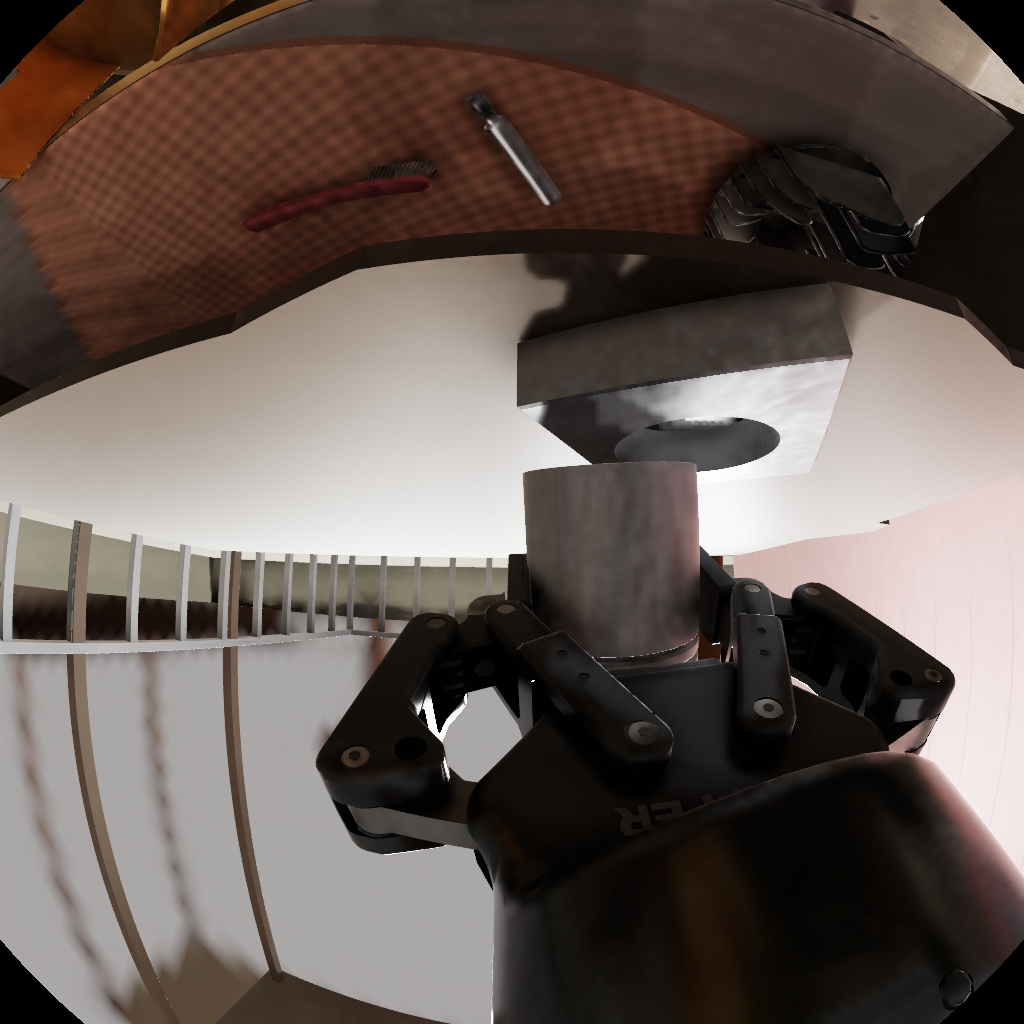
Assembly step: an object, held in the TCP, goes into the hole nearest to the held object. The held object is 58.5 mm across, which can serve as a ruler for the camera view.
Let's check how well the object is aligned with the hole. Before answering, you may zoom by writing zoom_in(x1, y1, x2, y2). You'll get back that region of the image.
zoom_in(380, 200, 900, 720)
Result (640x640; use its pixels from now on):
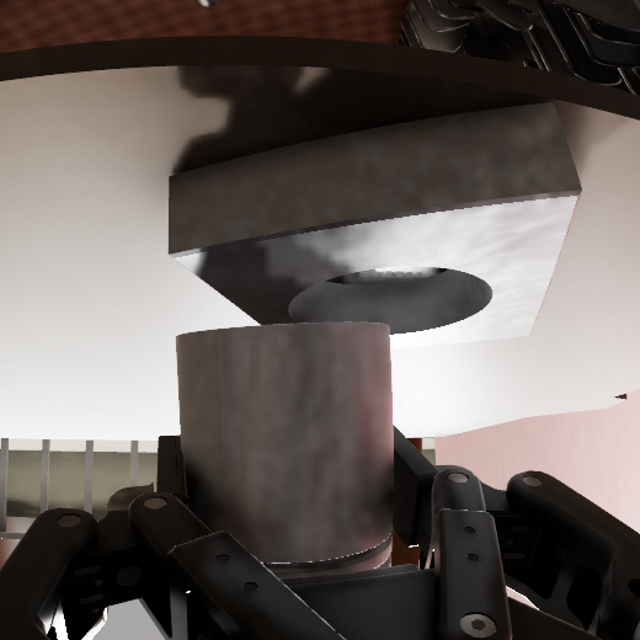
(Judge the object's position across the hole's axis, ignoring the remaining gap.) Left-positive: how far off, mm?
31.2 mm
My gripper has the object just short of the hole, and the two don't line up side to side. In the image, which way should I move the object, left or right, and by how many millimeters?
Right, 31.2 mm
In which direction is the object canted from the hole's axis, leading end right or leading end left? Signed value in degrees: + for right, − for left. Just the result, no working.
+0.4
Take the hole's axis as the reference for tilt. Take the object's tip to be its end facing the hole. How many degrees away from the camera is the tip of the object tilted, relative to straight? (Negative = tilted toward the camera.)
-13.3°
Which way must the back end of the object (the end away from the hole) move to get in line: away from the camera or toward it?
Toward it
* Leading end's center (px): x=282, y=331
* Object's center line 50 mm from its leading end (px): x=288, y=510
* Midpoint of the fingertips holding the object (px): x=275, y=453
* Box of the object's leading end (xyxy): [175, 321, 388, 338]
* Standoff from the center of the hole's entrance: 7.7 mm
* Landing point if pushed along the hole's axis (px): x=281, y=304
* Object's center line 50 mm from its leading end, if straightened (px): x=285, y=517
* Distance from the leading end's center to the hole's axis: 32.3 mm
